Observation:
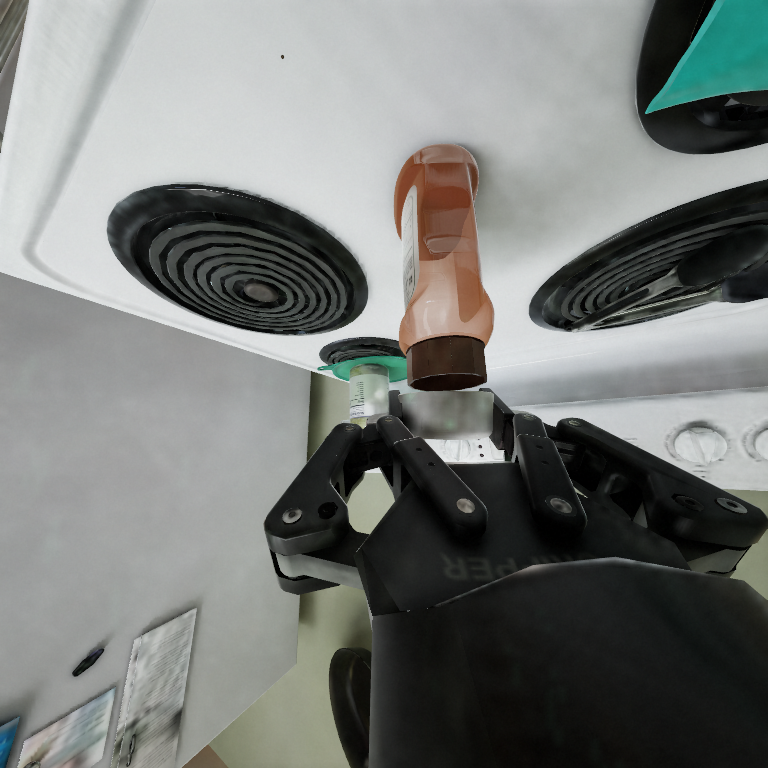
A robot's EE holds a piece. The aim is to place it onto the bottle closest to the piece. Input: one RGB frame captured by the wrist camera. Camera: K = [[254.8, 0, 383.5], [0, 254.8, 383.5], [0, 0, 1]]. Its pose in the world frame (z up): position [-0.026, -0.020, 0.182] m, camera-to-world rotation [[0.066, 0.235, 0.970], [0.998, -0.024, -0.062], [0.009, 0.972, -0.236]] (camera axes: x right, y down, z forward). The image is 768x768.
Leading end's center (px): (443, 394)
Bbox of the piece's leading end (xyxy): [397, 390, 493, 397]
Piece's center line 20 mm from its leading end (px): (444, 429)
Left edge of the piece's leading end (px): (398, 395)
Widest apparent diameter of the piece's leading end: 96 px
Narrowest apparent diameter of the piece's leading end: 7 px
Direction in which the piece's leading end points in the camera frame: [0.00, -0.99, 0.12]
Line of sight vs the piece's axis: 86°
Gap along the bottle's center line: 7.7 mm
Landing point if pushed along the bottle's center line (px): (442, 382)
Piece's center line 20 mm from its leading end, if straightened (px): (446, 429)

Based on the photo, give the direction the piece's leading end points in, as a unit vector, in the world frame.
[-0.12, 0.01, -0.99]

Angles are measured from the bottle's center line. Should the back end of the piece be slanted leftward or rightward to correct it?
It should be slanted rightward.

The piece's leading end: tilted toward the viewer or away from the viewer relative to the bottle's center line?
Toward

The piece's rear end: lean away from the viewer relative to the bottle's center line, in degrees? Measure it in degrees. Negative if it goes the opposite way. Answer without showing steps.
7

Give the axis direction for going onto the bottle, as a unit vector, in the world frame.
[0.00, 0.00, -1.00]

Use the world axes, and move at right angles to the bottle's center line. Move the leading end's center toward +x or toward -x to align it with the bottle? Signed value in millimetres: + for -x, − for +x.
-4.8

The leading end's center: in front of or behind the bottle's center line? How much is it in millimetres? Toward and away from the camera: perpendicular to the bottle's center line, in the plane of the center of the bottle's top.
Hard to tell from this view: somewhere between 15.0 mm in front and 3.0 mm in front. A closer look or another angle would help.
